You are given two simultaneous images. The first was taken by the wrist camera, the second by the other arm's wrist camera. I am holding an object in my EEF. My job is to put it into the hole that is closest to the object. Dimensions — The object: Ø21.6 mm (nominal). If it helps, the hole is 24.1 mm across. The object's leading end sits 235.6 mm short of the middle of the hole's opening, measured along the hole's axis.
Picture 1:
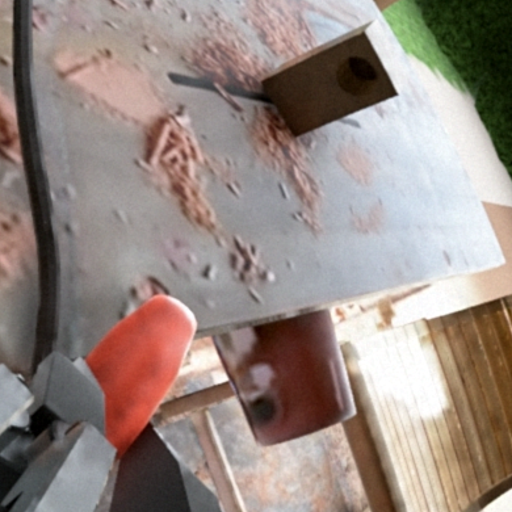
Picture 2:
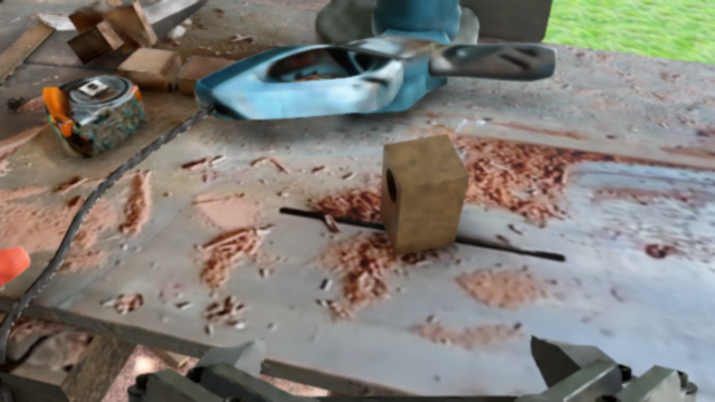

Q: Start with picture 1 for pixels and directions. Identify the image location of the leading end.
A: [173, 313]

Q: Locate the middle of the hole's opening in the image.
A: [356, 76]

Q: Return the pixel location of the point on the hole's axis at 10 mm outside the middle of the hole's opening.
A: [352, 80]

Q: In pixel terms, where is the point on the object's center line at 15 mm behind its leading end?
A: [142, 355]

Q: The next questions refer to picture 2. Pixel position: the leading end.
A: [22, 256]

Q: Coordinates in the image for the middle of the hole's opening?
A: [391, 186]

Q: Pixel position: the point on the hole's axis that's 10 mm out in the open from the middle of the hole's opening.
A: [377, 188]

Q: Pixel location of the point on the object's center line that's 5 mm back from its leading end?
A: [15, 260]

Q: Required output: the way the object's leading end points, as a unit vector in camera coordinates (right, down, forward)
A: [0.90, -0.42, 0.06]

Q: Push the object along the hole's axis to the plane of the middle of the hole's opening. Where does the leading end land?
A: [391, 186]

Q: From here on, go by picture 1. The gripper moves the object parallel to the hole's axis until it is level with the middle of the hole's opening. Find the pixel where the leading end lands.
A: [355, 77]

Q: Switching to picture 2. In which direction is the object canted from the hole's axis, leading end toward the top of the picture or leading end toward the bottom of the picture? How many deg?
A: 14.3 deg up

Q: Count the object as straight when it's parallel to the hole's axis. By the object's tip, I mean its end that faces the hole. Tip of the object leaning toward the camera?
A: Yes
